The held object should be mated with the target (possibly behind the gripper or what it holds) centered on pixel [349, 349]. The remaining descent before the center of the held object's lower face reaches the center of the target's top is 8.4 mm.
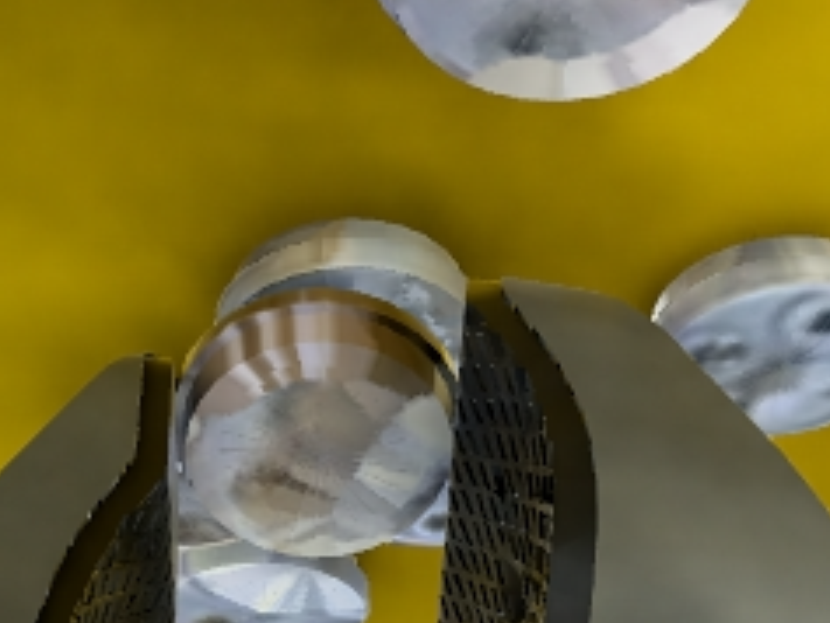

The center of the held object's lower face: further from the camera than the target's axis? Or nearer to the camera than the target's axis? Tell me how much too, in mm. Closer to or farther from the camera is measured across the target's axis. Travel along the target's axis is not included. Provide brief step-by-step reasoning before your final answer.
Leading end at (317, 406), target at (349, 349)
Gap along the axis ≈ 8.4 mm
Pushed straight on, it lands at (316, 331)
Its miss has a component of 18.8 px nearer to the camera
Scale that way ≈ 6.36 px/mm
Offset = 18.8 / 6.36 = 3.0 mm
Answer: Nearer, 3.0 mm
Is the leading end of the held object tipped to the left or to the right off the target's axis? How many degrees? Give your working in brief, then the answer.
Leading end at (317, 406)
10 mm back along its center line: (320, 480)
If it were straight, that would be at (318, 506)
The difference has a component of 2.6 px to the right
At about 11.87 px/mm, that's 2.6 / 11.87 = 0.2 mm
Its back end leans asin(0.2 / 10) = 1° that way, so its leading end points to the left
Answer: Left, 1 degree
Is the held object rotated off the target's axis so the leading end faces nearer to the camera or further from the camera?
Further
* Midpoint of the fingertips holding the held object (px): (318, 387)
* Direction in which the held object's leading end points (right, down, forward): [-0.01, -0.41, 0.91]
